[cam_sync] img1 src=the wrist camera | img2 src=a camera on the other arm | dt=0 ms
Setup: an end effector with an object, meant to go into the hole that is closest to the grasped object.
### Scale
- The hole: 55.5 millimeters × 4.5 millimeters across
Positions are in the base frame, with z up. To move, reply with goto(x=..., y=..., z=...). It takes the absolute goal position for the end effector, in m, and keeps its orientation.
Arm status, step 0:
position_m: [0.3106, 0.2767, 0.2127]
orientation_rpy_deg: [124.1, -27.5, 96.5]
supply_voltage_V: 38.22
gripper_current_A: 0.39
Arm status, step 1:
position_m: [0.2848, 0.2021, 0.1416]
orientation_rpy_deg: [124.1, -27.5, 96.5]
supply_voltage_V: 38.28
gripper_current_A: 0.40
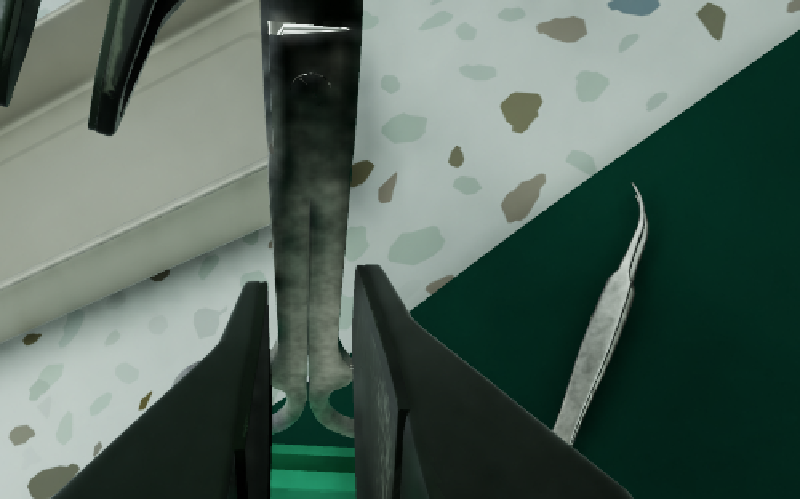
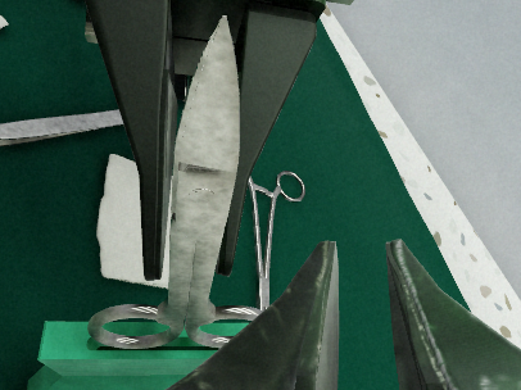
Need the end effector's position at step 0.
[0.3106, 0.2767, 0.2127]
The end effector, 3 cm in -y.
goto(x=0.2848, y=0.1721, z=0.1416)
